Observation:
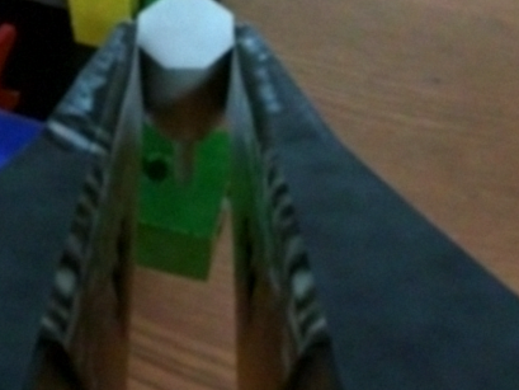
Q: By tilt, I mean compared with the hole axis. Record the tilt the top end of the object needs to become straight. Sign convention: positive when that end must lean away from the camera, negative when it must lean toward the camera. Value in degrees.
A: 5°
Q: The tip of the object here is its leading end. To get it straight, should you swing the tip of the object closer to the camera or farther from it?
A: closer
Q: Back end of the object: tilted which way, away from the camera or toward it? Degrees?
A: Toward the camera, 5°
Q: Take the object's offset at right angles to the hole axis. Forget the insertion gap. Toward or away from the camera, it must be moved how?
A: Away from the camera
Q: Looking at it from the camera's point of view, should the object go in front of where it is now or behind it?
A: behind
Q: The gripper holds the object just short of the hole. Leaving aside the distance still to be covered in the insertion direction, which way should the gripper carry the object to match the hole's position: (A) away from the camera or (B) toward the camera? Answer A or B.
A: A
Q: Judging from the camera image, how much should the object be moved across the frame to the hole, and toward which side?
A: 6 mm toward the left
